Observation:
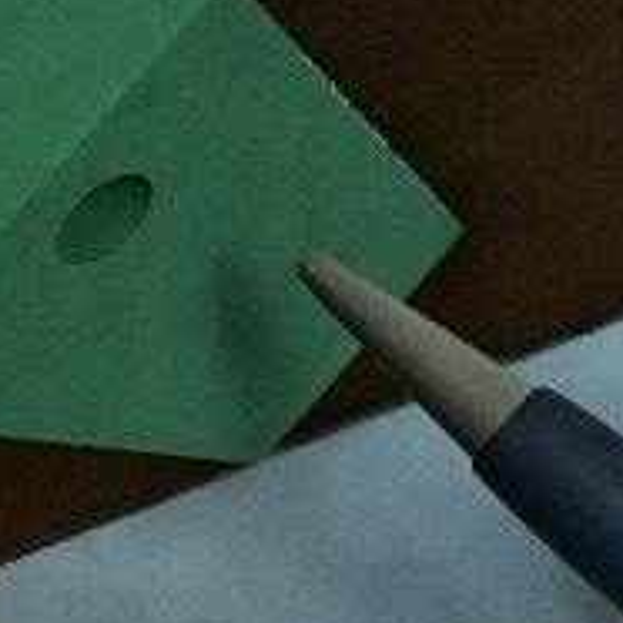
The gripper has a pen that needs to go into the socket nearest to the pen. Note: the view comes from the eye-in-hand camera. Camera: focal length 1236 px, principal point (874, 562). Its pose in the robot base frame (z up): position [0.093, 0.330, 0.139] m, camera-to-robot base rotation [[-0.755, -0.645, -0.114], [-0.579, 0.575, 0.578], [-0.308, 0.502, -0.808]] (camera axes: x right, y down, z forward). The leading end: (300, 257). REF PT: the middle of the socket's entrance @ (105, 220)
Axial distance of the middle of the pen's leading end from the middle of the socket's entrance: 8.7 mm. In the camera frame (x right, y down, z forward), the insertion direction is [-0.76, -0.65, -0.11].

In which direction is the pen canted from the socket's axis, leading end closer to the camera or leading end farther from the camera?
Closer
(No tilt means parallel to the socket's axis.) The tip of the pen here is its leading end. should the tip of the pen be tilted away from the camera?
yes
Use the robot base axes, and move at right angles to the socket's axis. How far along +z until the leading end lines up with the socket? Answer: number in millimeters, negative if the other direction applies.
6
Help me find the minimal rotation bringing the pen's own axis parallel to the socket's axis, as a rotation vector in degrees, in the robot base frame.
[0, 8, 7]
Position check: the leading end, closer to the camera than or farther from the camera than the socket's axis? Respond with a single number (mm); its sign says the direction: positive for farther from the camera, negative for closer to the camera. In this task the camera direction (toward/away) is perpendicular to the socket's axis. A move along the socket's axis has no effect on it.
3
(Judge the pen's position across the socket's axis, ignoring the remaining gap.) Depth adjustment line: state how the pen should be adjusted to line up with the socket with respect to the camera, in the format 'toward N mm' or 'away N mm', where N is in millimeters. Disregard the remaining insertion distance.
toward 3 mm
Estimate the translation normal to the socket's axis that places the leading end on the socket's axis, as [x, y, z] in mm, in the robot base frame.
[0.0, 2.3, 6.3]
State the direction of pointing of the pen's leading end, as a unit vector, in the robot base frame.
[0.98, -0.12, 0.13]
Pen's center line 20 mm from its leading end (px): (540, 459)
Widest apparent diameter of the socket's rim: 120 px
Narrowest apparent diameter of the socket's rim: 61 px
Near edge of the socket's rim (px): (78, 201)
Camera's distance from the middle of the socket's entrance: 9.3 cm
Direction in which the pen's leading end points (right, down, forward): [-0.71, -0.64, -0.29]
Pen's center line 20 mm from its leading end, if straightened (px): (539, 456)
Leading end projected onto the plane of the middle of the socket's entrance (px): (191, 166)
